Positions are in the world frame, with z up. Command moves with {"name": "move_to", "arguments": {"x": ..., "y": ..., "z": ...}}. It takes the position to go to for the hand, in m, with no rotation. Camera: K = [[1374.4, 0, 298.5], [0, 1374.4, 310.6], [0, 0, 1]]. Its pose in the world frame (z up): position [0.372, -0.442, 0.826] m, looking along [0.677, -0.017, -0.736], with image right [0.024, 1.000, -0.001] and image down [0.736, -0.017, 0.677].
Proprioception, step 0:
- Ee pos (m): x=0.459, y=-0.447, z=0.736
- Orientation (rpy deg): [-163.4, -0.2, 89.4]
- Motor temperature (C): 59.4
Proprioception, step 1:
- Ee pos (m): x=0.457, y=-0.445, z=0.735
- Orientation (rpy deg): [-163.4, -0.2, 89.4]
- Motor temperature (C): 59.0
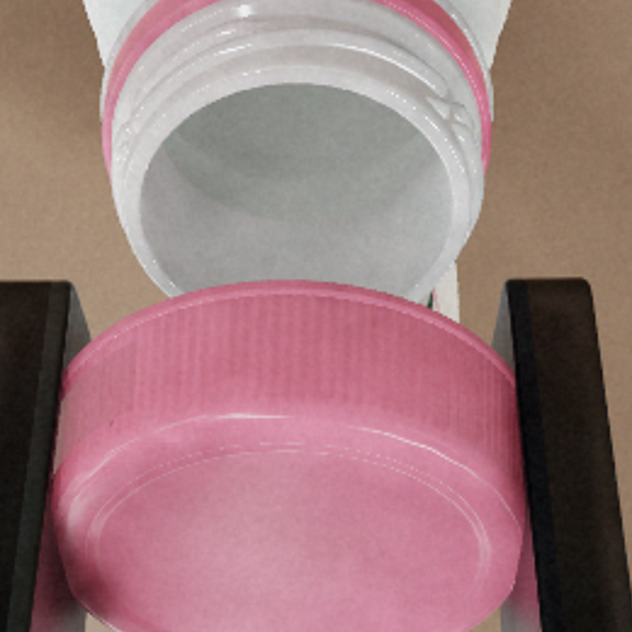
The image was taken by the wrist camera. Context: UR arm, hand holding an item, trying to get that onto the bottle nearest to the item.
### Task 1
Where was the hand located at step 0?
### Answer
x=0.459, y=-0.447, z=0.736
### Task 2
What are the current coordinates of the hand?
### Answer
x=0.457, y=-0.445, z=0.735
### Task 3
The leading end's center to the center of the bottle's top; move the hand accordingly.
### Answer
{"name": "move_to", "arguments": {"x": 0.453, "y": -0.444, "z": 0.708}}
